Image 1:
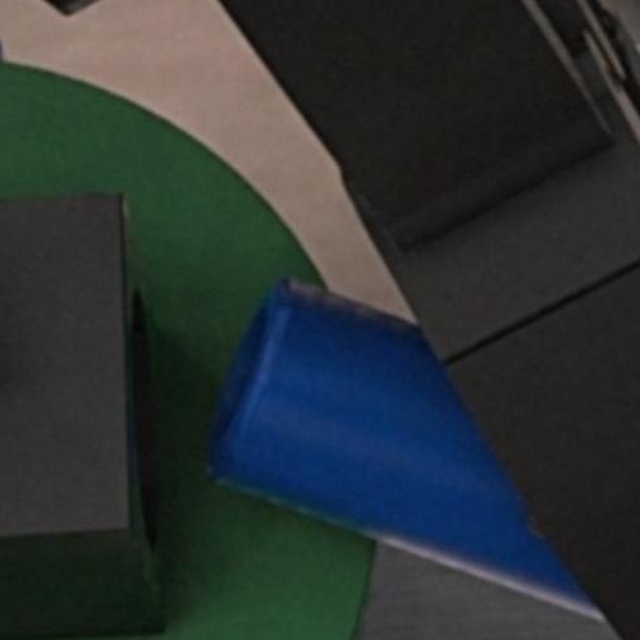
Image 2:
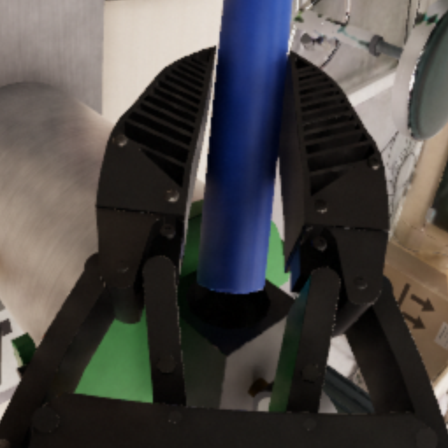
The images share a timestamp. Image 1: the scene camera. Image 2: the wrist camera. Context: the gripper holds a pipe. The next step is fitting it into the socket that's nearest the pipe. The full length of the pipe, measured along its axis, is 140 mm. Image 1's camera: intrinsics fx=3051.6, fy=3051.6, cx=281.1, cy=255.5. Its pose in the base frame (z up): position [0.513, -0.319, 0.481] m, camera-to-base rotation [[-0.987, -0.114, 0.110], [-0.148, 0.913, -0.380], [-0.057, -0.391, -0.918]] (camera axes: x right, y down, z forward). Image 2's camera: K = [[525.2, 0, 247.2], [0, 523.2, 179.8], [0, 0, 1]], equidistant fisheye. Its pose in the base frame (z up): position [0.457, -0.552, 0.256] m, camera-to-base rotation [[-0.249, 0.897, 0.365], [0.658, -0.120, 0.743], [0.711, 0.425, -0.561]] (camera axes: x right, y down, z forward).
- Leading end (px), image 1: (240, 374)
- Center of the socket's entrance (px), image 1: (143, 419)
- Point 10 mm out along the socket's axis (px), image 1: (234, 414)
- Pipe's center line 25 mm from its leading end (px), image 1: (451, 451)
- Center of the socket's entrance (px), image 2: (228, 298)
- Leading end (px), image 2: (229, 284)
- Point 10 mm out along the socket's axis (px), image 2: (231, 277)
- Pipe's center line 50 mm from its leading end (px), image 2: (244, 133)
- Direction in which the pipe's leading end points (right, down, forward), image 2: [-0.10, 0.99, 0.07]
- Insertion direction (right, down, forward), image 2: [-0.12, 0.85, 0.51]
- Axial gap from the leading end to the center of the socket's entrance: 11 mm
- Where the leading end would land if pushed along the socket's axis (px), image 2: (226, 307)
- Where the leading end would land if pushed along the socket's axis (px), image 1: (140, 381)
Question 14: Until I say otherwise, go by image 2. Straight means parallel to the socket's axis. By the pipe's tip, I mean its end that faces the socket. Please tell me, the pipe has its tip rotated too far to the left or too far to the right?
Too far to the right.
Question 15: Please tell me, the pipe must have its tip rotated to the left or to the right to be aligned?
To the left.
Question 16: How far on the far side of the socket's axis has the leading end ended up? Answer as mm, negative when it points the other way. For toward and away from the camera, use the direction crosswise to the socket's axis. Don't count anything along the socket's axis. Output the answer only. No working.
-4
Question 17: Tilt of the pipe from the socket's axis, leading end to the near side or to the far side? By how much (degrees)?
Near side, 26°
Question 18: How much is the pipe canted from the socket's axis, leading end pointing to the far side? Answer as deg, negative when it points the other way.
-26
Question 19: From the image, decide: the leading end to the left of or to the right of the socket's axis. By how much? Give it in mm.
0 mm
